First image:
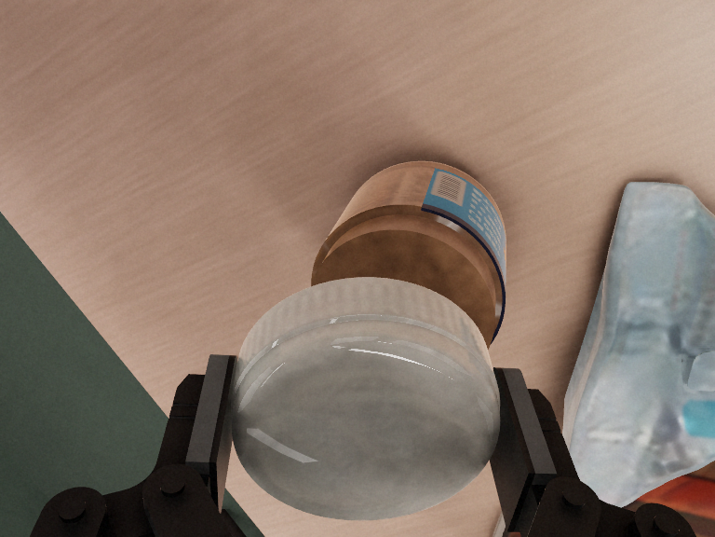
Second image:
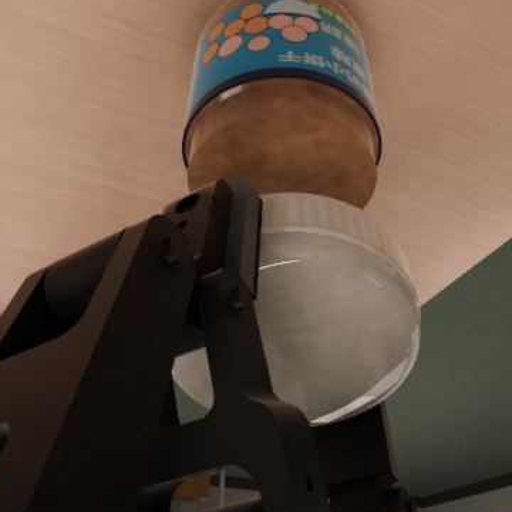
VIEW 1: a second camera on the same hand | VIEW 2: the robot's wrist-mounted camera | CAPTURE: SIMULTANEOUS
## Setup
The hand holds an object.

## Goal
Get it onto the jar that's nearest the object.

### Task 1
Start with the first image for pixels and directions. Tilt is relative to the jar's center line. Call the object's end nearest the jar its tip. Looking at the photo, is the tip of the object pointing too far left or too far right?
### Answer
It's pointing too far left.
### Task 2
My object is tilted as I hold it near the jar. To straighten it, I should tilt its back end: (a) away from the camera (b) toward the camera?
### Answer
b
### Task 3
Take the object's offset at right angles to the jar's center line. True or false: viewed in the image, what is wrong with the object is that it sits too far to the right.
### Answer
False
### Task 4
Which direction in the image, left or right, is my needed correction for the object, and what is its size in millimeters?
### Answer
Right, 4.6 mm
